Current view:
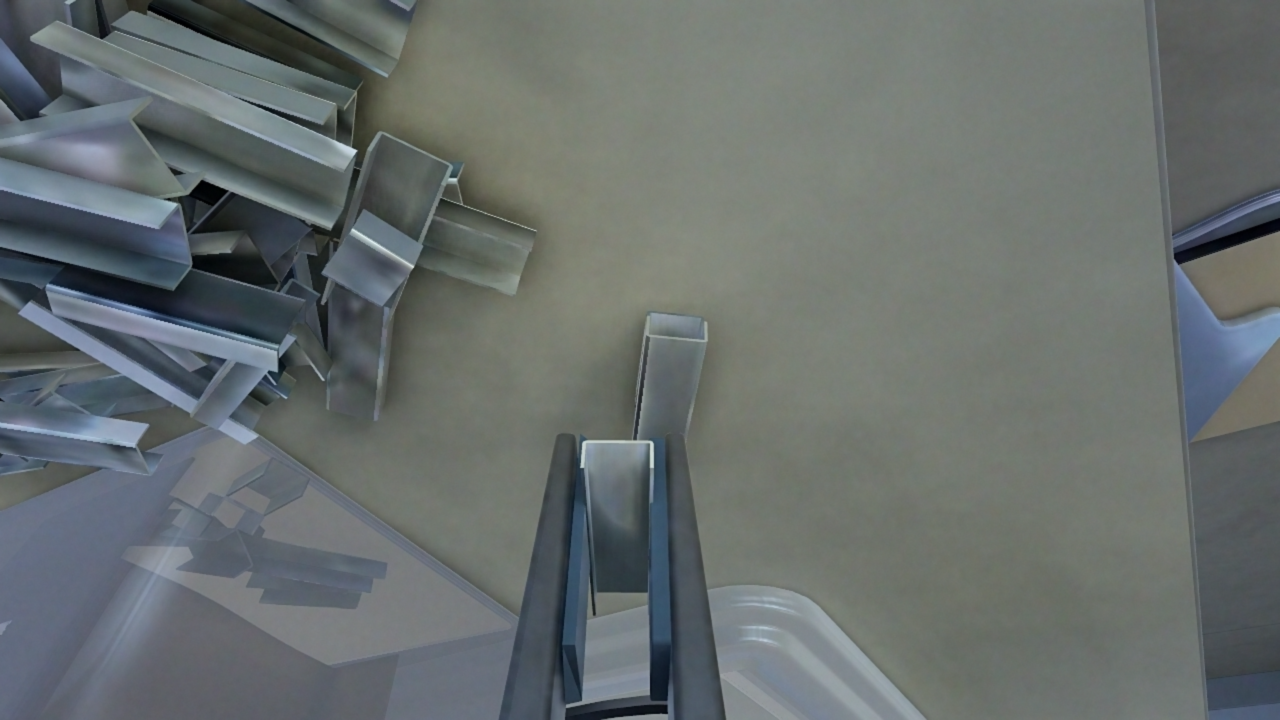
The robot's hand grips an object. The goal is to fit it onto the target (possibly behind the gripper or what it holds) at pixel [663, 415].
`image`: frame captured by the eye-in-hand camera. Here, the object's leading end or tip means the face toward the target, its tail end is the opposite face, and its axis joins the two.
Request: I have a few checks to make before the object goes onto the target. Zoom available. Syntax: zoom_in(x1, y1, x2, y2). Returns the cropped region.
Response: zoom_in(450, 230, 900, 680)
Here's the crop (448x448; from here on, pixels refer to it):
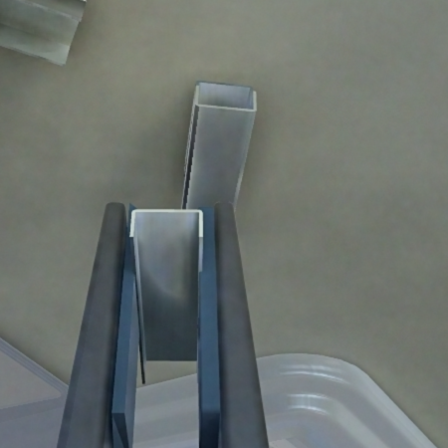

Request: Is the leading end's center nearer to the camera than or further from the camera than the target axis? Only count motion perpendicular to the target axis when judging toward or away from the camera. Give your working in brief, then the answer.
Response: Leading end at [169, 292], target at [212, 185]
Gap along the axis ≈ 27.7 mm
Pushed straight on, it lands at [178, 187]
Its miss has a component of 4.5 px further from the camera
Scale that way ≈ 2.8 px/mm
Offset = 4.5 / 2.8 = 1.6 mm
Final answer: Further

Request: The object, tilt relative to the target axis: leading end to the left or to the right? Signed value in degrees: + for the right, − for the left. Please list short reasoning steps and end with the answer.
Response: Leading end at [169, 292]
10 mm back along its center line: [168, 336]
If it were straight, that would be at [165, 338]
The difference has a component of 2.7 px to the right
At about 5.2 px/mm, that's 2.7 / 5.2 = 0.5 mm
Its tail end leans asin(0.5 / 10) = 3° that way, so its leading end points to the left
Final answer: -3

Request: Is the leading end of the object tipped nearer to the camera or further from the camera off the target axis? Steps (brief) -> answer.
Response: Leading end at [169, 292]
10 mm back along its center line: [168, 336]
If it were straight, that would be at [165, 338]
The difference has a component of 1.6 px nearer to the camera
At about 2.54 px/mm, that's 1.6 / 2.54 = 0.6 mm
Its tail end leans asin(0.6 / 10) = 3° that way, so its leading end points further from the camera
Final answer: Further

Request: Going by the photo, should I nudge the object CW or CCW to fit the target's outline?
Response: Nudge it 5° CW.
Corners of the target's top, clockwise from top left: [193, 105], [257, 111], [228, 249], [176, 244]
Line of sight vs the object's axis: 55°
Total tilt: 5°
